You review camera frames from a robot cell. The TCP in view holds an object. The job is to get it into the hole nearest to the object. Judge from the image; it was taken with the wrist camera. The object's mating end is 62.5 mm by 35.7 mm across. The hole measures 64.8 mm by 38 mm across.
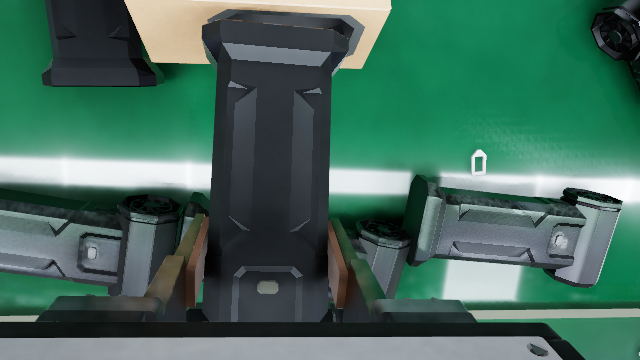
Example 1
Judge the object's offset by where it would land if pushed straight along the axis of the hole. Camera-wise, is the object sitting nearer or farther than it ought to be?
nearer

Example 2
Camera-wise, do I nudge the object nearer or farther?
farther

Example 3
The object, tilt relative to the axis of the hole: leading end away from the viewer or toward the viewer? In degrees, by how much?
7.1° toward

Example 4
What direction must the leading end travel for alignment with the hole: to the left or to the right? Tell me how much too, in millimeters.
5.0 mm right

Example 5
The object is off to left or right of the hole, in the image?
Left

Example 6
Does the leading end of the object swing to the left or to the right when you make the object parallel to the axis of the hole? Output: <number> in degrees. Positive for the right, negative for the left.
-3.7

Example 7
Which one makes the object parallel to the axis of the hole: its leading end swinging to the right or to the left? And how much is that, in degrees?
3.7° left
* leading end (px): x=276, y=41
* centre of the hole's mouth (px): x=286, y=38
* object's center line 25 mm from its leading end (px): x=273, y=95
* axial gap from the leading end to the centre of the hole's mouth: 13.4 mm
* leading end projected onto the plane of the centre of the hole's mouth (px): x=275, y=15
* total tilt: 8.0°
